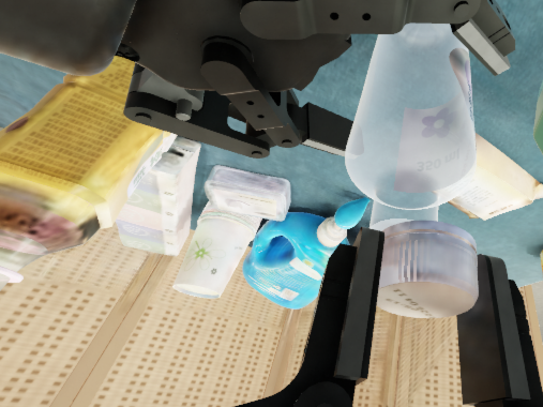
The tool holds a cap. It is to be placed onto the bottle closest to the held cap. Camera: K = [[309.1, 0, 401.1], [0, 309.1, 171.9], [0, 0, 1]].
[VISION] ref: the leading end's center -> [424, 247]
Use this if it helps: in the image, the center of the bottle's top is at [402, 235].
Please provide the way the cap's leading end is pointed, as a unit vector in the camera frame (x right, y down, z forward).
[0.06, -0.75, 0.66]
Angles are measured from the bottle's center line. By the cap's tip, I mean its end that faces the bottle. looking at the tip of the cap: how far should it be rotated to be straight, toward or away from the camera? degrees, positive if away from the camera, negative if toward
-3°
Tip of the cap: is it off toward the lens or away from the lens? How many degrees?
Away from the lens, 3°
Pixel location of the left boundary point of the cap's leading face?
[374, 245]
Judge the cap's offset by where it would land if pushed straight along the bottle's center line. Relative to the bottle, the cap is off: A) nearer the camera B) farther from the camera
A
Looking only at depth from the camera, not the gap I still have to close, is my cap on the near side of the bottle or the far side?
It's on the near side.
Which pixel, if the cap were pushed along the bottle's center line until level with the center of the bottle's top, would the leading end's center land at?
[425, 225]
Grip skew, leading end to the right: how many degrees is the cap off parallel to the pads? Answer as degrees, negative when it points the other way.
0
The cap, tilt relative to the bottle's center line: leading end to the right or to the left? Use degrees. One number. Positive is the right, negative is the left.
-1
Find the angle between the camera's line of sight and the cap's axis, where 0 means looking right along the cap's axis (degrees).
62 deg
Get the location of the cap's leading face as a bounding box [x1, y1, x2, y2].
[374, 219, 476, 269]
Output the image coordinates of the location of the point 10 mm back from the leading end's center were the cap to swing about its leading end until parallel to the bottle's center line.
[423, 277]
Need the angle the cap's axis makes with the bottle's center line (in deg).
3 deg
